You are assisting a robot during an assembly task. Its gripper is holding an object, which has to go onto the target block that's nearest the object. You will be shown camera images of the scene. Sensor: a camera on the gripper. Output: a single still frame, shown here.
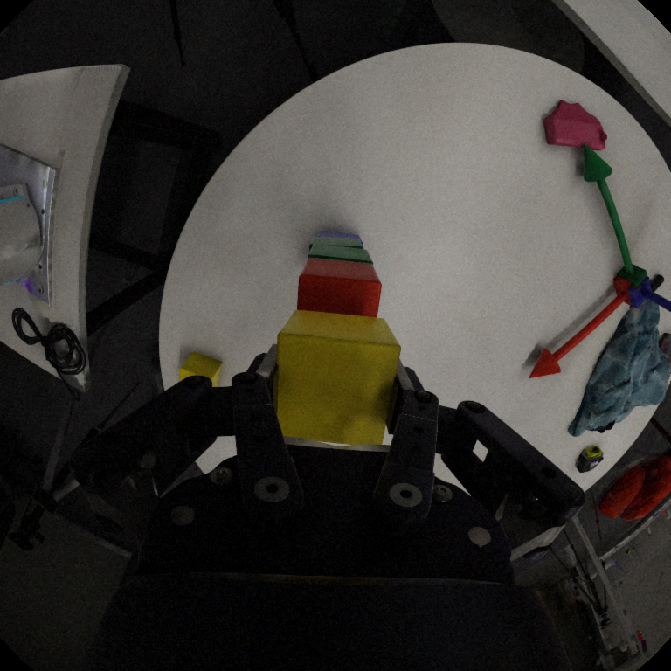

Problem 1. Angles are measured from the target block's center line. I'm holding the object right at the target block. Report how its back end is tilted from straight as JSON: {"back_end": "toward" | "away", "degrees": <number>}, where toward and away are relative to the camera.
{"back_end": "toward", "degrees": 10.4}
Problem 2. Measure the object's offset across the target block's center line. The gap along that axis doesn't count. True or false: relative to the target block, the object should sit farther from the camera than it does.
False
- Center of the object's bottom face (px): [335, 356]
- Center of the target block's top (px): [336, 316]
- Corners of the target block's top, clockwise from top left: [298, 274], [382, 282], [370, 354], [294, 347]
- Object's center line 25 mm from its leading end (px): [335, 374]
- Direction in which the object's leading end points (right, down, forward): [0.00, -0.28, 0.96]
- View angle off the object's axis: 20.2 degrees
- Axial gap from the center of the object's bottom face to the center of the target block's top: 25.7 mm
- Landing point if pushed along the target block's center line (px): [335, 335]
